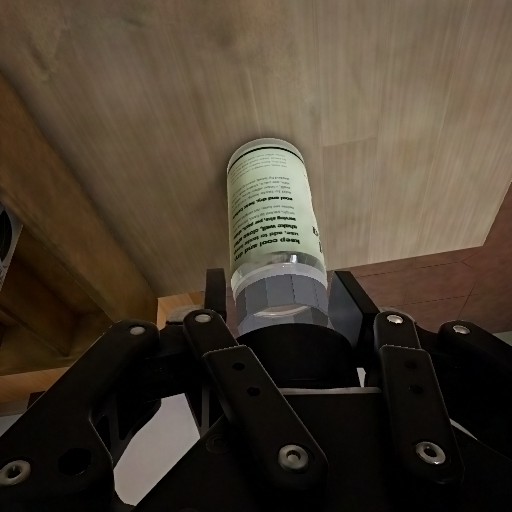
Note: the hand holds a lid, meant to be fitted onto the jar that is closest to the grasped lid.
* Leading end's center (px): [284, 360]
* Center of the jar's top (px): [285, 327]
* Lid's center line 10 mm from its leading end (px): [288, 386]
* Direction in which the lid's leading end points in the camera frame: [-0.06, -0.73, 0.68]
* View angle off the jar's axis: 63°
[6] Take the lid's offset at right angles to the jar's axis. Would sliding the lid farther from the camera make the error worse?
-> No
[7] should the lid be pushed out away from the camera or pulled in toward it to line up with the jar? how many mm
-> pushed out away from the camera, 27.3 mm
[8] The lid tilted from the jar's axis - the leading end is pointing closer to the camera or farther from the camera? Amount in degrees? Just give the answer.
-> Farther, 6°
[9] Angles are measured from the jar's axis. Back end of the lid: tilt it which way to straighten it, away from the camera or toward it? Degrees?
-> Away from the camera, 6°
